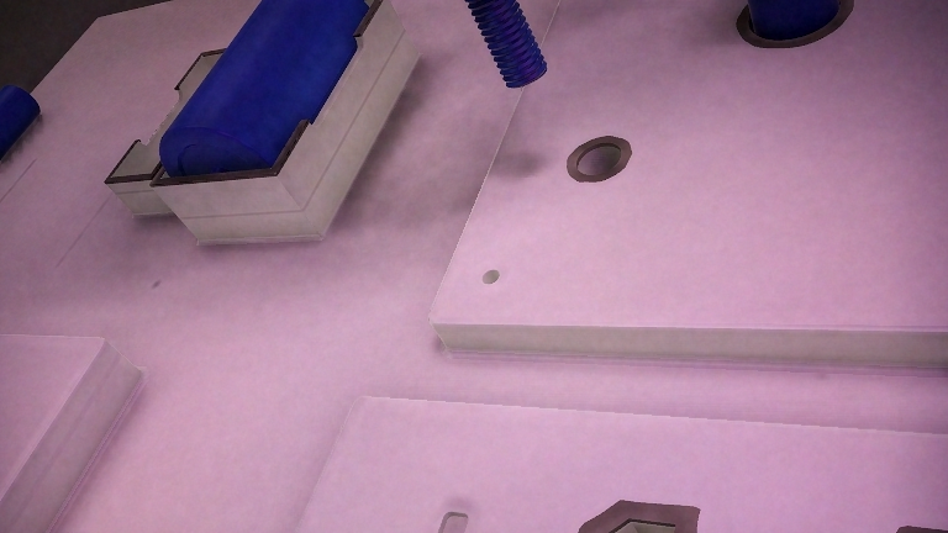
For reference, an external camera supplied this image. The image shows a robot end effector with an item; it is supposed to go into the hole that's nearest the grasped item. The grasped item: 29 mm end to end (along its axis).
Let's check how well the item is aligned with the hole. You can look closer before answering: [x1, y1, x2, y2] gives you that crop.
[450, 0, 720, 270]
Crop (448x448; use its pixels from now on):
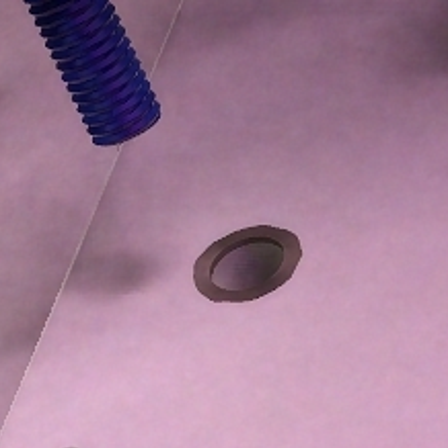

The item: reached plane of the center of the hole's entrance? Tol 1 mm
no

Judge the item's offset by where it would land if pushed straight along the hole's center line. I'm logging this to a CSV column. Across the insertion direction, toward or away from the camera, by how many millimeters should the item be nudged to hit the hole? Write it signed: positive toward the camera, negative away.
4.0

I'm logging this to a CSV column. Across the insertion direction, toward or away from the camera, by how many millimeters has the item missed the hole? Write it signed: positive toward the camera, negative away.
-4.0

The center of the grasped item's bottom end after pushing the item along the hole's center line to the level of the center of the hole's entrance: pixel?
[188, 264]

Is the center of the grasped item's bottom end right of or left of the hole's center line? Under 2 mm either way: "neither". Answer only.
left

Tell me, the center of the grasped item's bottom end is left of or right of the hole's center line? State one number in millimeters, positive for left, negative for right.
6.1

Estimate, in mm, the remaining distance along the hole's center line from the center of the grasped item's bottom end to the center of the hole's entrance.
20.4 mm

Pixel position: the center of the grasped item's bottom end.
[128, 128]

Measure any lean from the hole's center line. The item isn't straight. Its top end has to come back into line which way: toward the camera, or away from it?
toward

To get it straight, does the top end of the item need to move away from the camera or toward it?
Toward

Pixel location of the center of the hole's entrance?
[246, 263]

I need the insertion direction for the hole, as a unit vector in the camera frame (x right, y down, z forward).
[0.39, 0.64, 0.66]
